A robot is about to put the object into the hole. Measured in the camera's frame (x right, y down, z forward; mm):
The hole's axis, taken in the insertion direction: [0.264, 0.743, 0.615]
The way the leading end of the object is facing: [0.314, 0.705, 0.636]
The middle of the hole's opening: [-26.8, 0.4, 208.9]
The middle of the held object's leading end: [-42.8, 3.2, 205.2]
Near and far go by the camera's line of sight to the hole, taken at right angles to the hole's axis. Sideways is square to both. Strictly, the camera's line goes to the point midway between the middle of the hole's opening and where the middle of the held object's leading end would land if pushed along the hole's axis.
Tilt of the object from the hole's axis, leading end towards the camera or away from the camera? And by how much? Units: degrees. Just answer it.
away, 0.9°
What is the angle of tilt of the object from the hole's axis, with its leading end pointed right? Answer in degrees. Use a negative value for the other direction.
+3.7
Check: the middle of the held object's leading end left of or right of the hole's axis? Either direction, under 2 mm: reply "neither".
left
